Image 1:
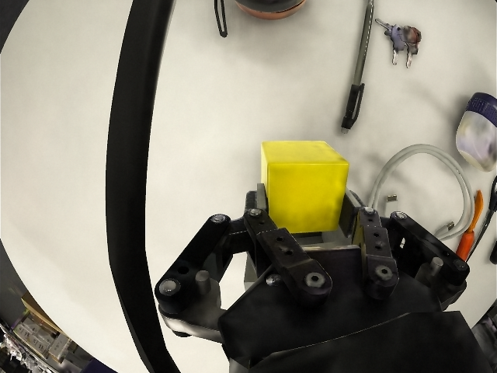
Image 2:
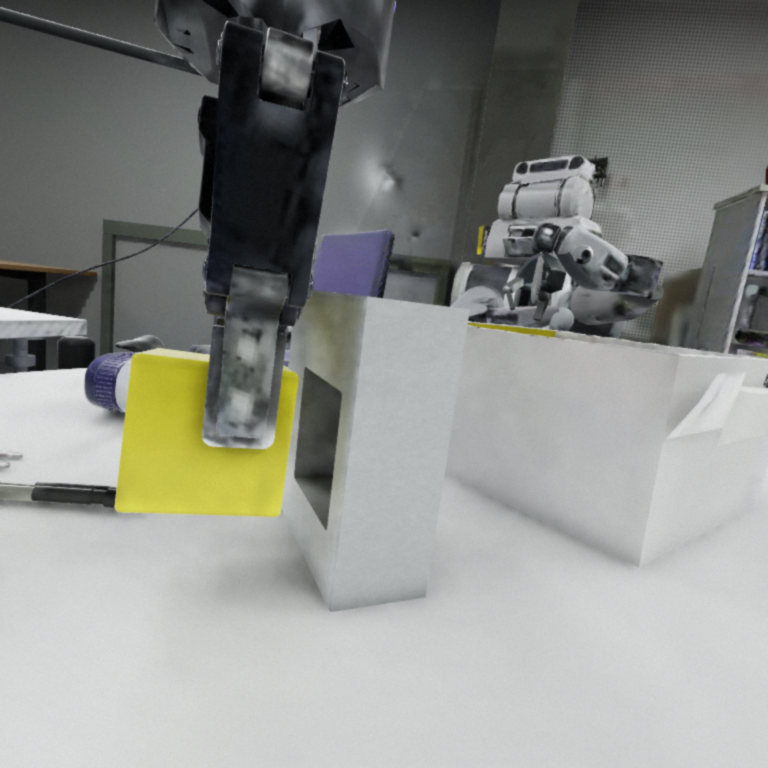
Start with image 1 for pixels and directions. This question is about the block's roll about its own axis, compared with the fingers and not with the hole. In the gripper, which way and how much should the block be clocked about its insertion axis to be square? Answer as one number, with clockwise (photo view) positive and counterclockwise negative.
3°

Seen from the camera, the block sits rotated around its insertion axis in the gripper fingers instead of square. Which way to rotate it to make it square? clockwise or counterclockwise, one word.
clockwise

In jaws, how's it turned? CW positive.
-3°

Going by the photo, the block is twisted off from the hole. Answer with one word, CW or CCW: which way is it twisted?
CCW

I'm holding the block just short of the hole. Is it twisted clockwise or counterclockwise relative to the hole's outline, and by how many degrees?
Counterclockwise, 6 degrees.

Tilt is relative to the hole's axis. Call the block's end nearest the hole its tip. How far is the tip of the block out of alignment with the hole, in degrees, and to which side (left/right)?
7 degrees, left

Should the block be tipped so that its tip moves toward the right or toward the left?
Its tip should move toward the right.

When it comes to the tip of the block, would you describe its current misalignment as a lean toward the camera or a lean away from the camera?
Away

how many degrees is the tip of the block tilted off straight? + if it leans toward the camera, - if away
-3°

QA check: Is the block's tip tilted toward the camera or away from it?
The tip is tilted 3° away from the camera.

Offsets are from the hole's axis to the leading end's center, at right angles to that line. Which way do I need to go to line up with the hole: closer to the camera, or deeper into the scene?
Deeper into the scene.

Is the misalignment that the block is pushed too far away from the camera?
No
